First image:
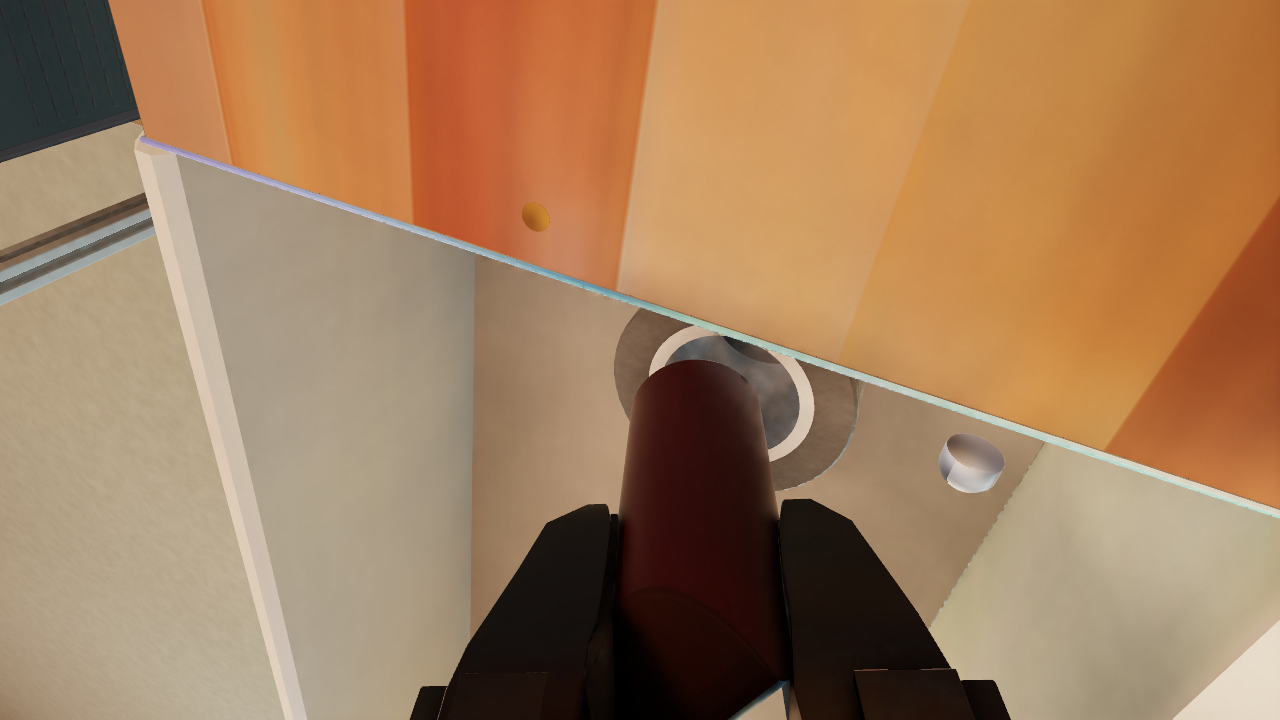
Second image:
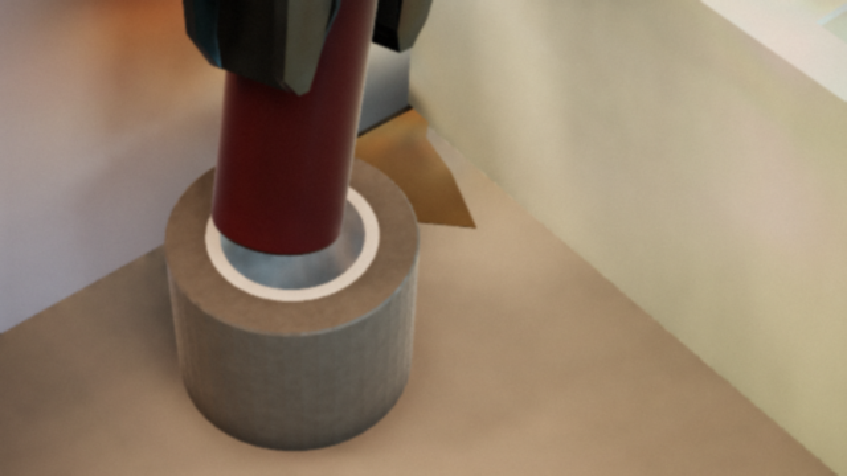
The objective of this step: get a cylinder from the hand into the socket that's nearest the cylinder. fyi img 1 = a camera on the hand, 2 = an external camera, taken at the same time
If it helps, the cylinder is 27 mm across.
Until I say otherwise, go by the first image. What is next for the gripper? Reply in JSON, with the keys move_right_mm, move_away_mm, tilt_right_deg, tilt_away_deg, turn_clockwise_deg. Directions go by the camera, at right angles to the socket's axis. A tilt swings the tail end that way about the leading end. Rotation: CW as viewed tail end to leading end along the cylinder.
{"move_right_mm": 4.5, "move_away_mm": -1.9, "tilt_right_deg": -15, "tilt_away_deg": 12, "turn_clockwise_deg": 0}

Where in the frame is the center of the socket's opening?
(728, 397)

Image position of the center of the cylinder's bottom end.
(695, 415)

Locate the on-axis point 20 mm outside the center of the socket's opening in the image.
(700, 454)

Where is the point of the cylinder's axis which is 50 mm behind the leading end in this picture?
(699, 588)

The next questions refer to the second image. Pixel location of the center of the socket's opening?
(292, 233)

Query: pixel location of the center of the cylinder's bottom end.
(276, 222)

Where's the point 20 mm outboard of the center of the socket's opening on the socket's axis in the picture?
(290, 167)

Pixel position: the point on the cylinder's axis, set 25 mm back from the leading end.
(290, 113)

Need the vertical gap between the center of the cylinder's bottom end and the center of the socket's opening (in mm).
7.9 mm

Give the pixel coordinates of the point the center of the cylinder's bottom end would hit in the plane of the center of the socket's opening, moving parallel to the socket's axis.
(277, 247)

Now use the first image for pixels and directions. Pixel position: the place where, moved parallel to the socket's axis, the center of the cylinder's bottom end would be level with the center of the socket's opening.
(706, 394)

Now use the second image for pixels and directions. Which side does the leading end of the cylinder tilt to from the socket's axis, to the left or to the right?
Left

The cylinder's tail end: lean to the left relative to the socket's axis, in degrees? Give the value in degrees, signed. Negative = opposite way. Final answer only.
-8.2
